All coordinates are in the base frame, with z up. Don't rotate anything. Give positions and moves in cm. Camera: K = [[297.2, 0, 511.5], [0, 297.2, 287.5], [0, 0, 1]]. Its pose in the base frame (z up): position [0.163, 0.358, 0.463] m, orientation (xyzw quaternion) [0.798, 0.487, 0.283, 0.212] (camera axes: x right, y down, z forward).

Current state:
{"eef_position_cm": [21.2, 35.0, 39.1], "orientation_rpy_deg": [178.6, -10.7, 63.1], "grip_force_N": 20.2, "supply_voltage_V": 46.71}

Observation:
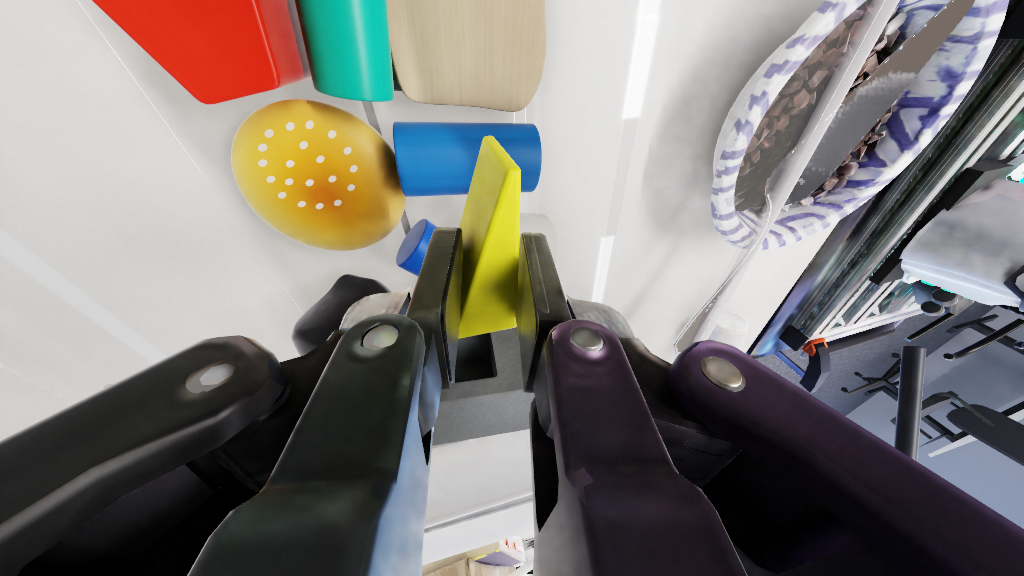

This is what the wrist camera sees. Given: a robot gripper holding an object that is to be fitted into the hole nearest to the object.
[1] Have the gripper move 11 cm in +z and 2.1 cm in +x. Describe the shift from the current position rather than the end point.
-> [2.1, 0.0, 11.0]
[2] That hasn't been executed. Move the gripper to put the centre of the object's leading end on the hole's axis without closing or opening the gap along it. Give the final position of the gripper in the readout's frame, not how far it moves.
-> [21.1, 34.7, 37.2]
